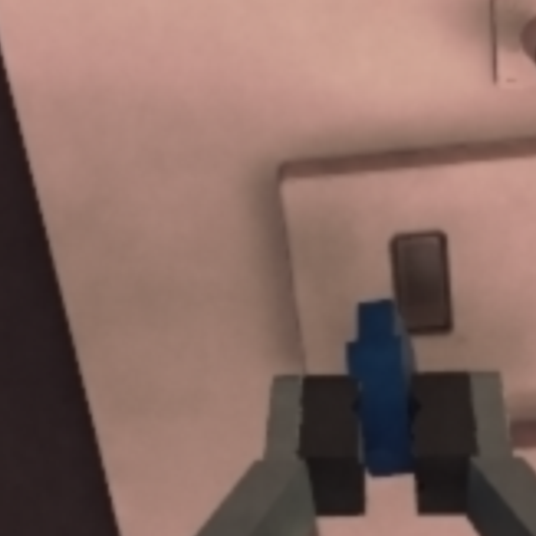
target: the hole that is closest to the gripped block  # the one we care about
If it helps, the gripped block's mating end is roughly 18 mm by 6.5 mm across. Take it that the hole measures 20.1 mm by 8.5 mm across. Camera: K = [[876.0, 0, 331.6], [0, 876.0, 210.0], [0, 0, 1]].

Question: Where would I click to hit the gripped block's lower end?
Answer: [387, 328]
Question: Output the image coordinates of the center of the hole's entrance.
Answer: [422, 285]
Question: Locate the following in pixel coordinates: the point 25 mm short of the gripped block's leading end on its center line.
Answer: [390, 458]
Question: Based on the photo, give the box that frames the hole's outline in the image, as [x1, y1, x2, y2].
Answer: [396, 236, 447, 331]
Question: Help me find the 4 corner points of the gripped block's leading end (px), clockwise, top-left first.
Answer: [356, 303], [392, 297], [415, 351], [382, 356]
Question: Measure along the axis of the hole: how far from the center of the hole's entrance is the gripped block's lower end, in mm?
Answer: 14.8 mm
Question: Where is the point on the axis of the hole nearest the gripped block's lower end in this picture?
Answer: [427, 323]
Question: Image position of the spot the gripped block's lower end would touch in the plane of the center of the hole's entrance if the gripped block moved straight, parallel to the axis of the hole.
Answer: [385, 289]
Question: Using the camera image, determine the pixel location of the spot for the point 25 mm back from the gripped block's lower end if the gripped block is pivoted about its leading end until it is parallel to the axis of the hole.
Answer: [391, 410]
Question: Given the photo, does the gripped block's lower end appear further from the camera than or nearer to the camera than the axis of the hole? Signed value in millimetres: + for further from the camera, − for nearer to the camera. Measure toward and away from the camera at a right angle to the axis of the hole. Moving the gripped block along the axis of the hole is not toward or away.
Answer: 0.3
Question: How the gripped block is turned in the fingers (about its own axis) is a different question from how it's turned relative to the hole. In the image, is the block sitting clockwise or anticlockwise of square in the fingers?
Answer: anticlockwise
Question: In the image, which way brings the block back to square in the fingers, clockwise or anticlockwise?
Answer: clockwise
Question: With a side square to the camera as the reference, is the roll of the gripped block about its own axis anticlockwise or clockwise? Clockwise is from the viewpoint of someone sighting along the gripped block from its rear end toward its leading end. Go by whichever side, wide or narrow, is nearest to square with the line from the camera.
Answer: Anticlockwise
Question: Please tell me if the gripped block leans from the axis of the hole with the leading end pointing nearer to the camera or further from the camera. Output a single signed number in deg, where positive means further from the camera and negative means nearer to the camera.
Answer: -27
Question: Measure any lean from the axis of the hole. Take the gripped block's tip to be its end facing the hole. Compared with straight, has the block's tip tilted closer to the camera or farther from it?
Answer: Closer to the camera.
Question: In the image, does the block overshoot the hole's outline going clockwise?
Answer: No.
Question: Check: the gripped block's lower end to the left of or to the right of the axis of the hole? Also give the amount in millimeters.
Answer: Left, 7.3 mm
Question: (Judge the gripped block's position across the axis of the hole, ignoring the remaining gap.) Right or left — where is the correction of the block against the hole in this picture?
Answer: Right
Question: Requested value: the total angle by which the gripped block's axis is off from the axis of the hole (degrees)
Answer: 27°
